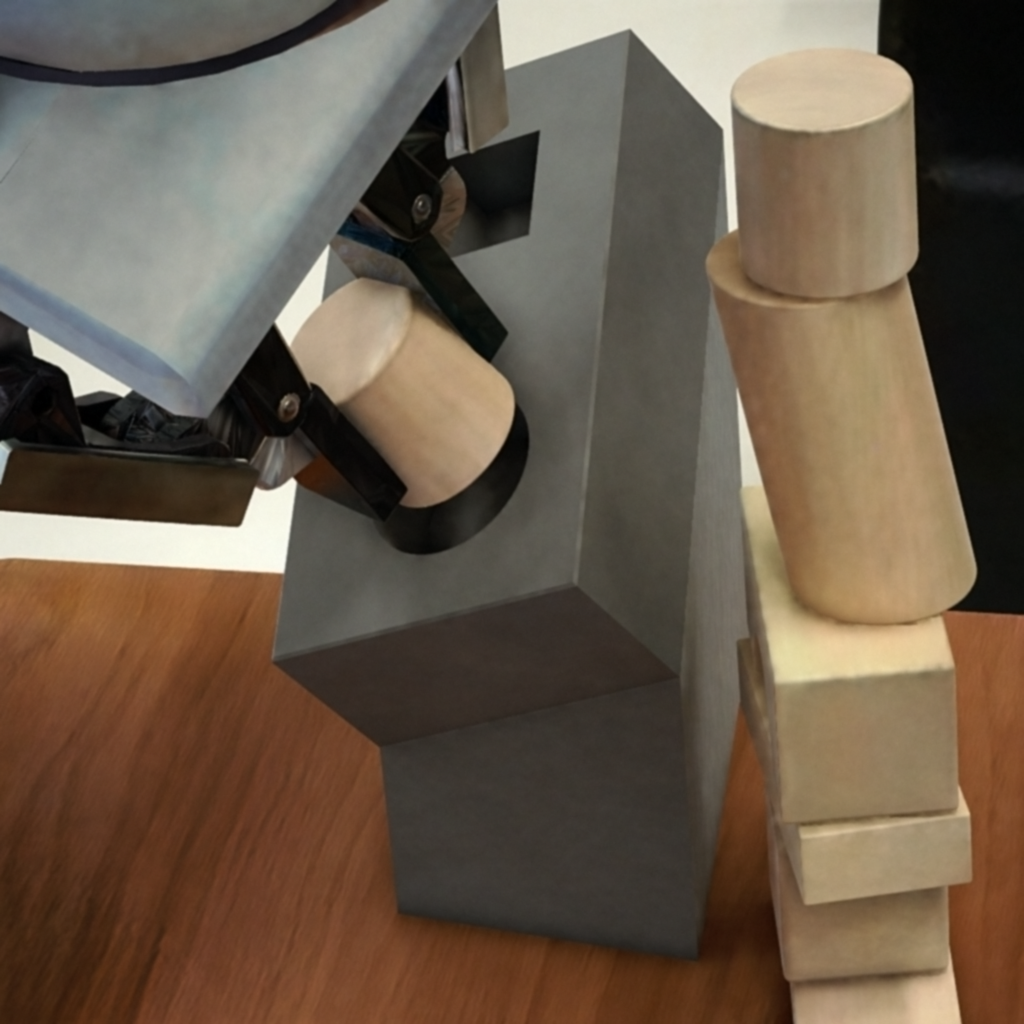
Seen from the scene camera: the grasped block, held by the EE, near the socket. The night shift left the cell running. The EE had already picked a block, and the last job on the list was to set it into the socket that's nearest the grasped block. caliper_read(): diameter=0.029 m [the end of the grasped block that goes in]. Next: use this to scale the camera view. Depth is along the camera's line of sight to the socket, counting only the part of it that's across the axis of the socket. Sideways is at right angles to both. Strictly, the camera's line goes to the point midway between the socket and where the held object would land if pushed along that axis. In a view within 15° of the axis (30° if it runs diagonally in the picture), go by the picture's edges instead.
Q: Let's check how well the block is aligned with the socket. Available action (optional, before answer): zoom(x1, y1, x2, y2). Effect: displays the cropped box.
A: zoom(260, 300, 660, 700)
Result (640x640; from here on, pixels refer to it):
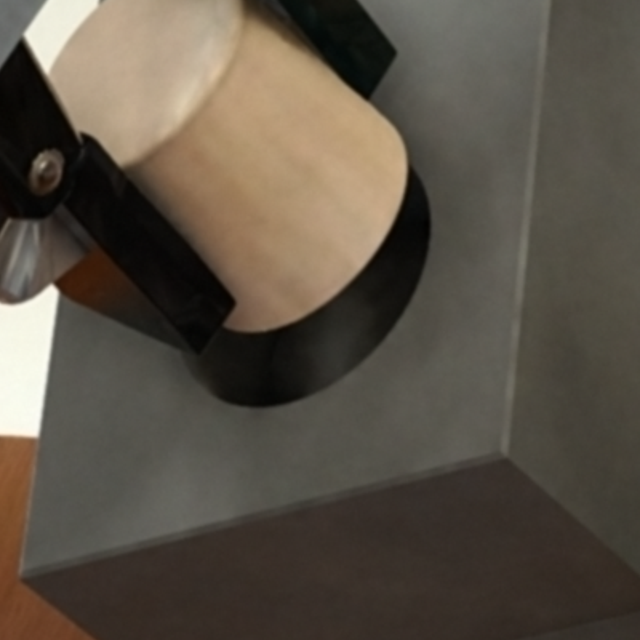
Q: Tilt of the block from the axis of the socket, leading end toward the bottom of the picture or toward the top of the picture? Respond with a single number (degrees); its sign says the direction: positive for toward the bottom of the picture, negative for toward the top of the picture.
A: 1
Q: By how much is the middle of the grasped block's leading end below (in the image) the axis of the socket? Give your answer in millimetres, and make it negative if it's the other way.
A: -4
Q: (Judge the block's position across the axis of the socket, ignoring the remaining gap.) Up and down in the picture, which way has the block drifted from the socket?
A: Up
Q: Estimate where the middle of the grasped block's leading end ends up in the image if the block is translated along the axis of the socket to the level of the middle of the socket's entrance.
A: (318, 236)
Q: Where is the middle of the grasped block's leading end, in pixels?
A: (304, 224)
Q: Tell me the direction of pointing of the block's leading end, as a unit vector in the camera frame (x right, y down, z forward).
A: [0.60, 0.55, 0.58]
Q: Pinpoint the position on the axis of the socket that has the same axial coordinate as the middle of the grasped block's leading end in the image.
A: (288, 260)
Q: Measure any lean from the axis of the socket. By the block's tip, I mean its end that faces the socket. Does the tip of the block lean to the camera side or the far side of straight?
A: It leans to the camera side, by 8°.
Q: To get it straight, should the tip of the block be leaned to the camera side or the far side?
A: Lean it 8° to the far side.
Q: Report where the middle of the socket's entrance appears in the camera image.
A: (302, 272)
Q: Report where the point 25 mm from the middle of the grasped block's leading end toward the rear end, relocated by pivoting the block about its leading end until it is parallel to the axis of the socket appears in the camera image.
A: (175, 108)
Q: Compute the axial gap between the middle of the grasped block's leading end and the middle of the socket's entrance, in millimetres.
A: 3 mm
